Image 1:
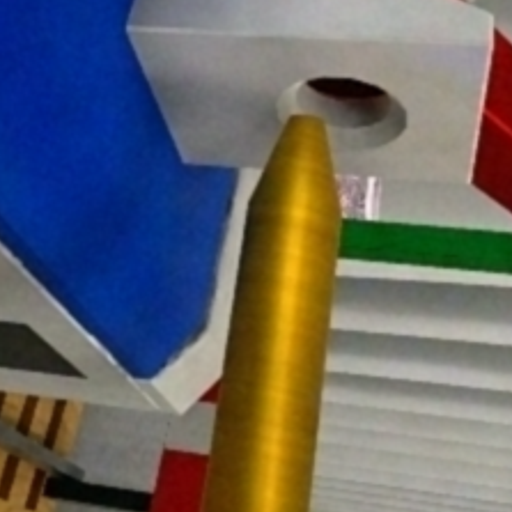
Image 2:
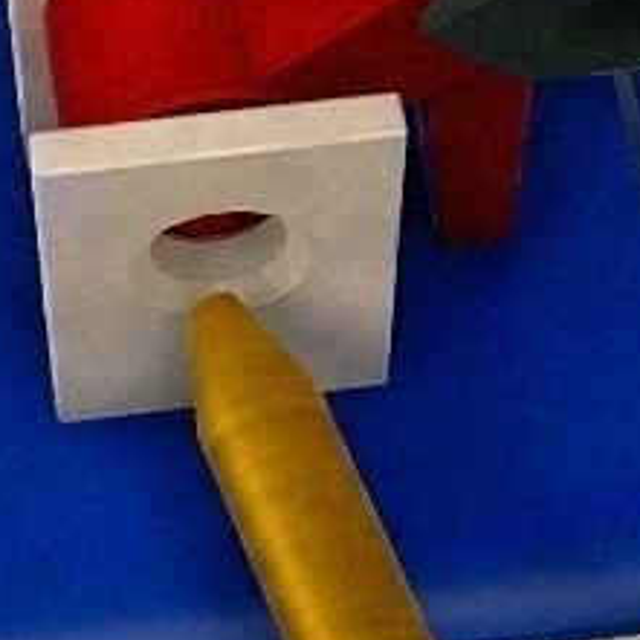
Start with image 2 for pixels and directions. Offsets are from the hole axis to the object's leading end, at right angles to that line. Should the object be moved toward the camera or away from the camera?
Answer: toward the camera
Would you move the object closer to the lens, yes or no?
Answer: Yes
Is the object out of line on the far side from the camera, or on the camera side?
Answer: On the far side from the camera, 3 mm.
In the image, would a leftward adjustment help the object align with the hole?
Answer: No
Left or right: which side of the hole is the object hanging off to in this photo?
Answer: left
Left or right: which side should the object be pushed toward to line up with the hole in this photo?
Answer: right
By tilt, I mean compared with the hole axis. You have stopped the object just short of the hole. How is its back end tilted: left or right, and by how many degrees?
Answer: Right, 13.0°
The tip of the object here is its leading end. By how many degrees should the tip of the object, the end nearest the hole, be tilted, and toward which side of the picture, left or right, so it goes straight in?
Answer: 13.0° to the right
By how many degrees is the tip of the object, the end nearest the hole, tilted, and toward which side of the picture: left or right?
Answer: 13.0° to the left
